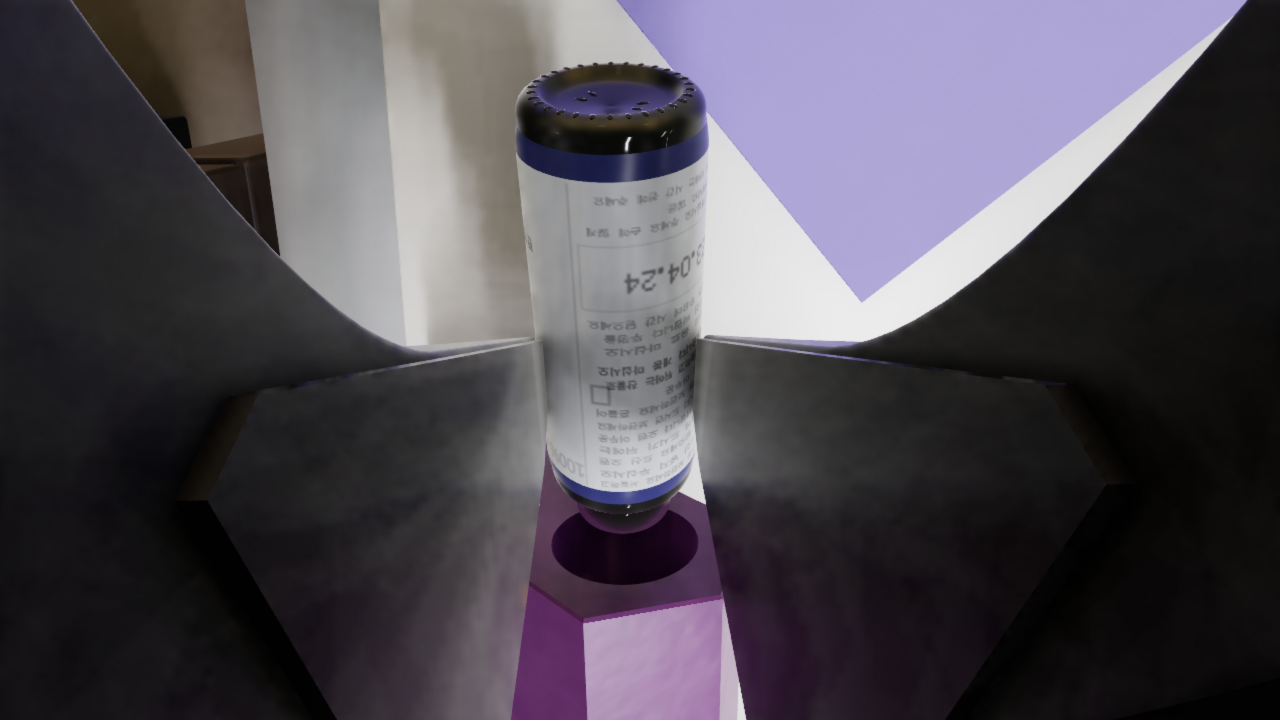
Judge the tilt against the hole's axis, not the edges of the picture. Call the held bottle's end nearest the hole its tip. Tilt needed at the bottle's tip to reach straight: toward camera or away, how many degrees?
Toward, 16°

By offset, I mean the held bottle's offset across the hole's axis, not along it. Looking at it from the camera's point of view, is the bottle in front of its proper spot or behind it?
front
